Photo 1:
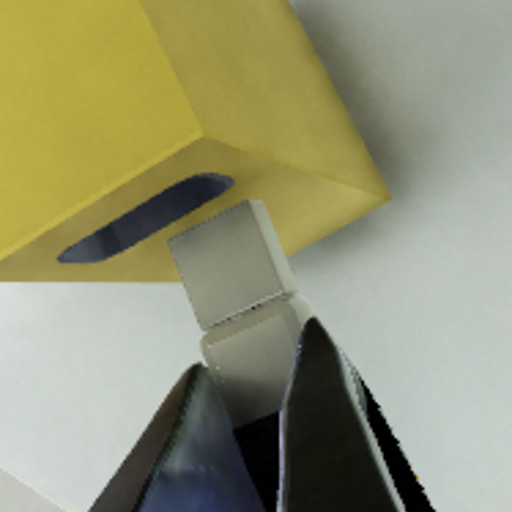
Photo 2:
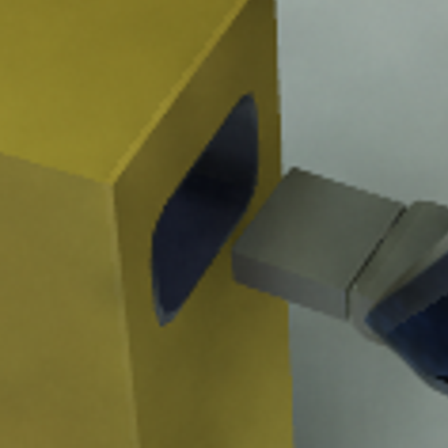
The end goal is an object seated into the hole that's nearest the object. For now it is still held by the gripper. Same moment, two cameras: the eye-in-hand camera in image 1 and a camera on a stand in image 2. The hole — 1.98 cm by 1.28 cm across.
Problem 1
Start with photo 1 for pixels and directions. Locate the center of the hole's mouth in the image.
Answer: (146, 220)
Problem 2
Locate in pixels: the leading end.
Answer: (213, 219)
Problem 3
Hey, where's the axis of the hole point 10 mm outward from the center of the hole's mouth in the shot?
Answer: (181, 296)
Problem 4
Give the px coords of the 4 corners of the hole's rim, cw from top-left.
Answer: (53, 258), (194, 174), (236, 184), (104, 260)
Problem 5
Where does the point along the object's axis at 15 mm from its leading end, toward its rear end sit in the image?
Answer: (259, 335)
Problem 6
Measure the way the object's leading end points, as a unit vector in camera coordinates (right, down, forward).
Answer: [-0.36, -0.92, 0.11]
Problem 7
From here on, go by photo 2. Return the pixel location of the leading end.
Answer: (261, 223)
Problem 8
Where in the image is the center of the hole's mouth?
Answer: (206, 208)
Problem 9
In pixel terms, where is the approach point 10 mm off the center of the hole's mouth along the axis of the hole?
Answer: (308, 238)
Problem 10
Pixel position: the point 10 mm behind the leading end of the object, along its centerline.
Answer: (358, 256)
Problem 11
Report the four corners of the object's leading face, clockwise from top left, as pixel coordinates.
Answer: (290, 163), (294, 197), (231, 283), (227, 249)
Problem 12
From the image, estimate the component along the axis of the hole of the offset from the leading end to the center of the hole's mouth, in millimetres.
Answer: 2.5
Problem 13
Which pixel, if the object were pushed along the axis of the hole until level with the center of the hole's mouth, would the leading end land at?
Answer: (236, 215)
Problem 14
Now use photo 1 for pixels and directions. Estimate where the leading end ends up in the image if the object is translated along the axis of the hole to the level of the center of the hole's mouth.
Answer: (205, 200)
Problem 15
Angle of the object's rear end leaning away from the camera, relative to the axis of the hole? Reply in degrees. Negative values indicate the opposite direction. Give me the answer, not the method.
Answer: 1
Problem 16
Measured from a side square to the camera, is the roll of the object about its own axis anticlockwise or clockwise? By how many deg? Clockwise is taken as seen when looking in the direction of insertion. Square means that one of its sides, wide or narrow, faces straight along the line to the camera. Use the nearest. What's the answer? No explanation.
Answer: 23° anticlockwise
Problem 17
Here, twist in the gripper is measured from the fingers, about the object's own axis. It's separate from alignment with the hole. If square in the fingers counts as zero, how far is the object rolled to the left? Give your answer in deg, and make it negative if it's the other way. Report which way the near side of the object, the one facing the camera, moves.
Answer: 1
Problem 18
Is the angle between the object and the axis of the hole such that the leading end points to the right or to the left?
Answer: Right
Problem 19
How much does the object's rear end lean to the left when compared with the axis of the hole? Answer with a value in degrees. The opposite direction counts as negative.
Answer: 4
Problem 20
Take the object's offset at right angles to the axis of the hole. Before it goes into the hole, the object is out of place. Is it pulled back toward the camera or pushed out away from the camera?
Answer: Pushed out
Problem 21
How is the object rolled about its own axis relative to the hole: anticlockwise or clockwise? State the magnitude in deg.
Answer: 4° anticlockwise
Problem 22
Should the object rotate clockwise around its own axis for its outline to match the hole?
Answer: Yes
